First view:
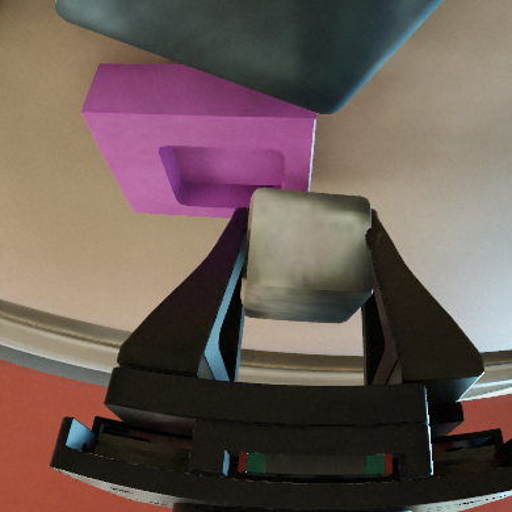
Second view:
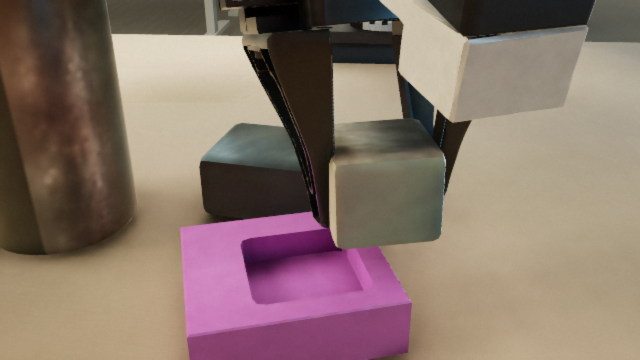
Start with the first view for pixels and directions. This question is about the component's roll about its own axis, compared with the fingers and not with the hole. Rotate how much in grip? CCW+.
+8°
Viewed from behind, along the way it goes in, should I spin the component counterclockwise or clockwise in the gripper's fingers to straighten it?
counterclockwise
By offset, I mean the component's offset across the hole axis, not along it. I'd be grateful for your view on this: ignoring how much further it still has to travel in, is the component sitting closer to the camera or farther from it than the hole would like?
closer
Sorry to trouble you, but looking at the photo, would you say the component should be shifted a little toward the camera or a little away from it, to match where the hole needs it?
away
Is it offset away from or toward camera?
Toward
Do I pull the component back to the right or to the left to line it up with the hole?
left
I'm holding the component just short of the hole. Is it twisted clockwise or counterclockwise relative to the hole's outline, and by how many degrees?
Clockwise, 6 degrees.
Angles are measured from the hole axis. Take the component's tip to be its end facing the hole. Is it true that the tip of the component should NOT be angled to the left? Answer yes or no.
no
